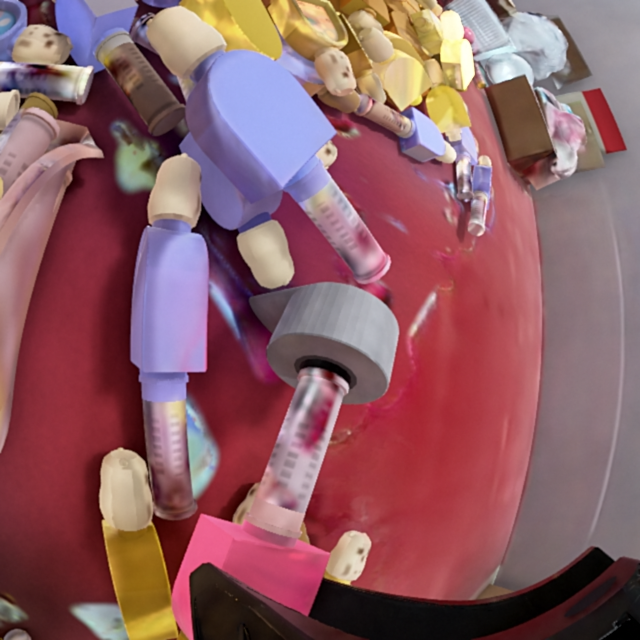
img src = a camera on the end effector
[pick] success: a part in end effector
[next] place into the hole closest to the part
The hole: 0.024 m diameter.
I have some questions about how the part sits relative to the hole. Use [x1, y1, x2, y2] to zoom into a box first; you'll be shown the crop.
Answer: [160, 290, 440, 570]
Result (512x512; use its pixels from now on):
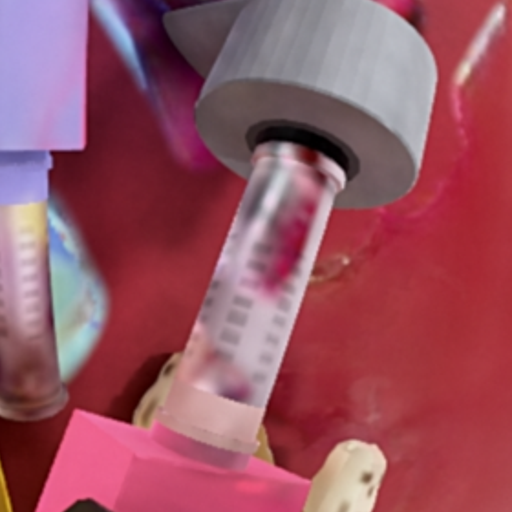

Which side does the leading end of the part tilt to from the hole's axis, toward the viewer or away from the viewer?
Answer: Toward

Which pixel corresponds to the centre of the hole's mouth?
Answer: (301, 154)

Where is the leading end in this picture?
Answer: (300, 162)

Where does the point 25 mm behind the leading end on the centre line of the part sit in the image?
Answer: (267, 257)

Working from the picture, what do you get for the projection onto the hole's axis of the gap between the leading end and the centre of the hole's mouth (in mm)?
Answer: 2.1

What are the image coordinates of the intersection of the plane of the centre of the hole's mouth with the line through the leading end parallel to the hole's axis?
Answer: (302, 155)

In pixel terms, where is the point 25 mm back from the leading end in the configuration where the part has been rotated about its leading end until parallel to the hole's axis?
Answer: (268, 255)
